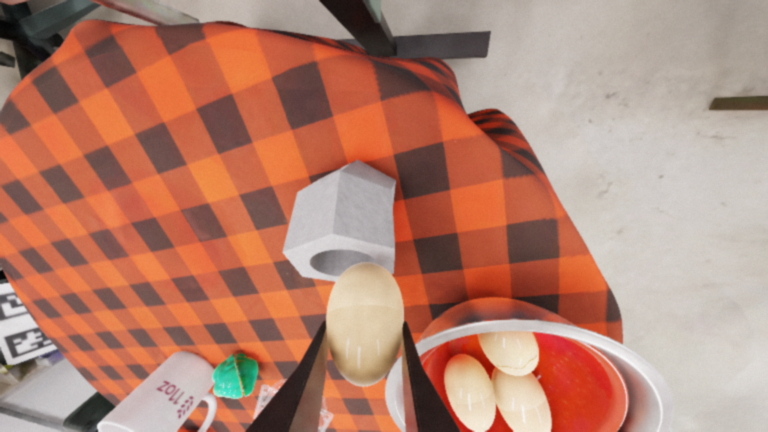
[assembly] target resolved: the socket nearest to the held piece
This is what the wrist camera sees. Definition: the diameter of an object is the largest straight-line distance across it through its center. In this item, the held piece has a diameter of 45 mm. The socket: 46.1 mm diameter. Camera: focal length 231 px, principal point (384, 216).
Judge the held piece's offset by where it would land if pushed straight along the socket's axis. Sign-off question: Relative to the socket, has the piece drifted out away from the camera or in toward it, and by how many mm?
In toward the camera, 9.6 mm

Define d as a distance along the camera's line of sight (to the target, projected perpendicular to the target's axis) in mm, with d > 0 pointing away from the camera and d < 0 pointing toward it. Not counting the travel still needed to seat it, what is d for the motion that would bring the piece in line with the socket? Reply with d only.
9.6

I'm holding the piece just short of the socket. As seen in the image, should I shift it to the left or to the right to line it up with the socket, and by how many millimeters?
To the left, 15.4 mm

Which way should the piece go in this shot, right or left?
It should go left.
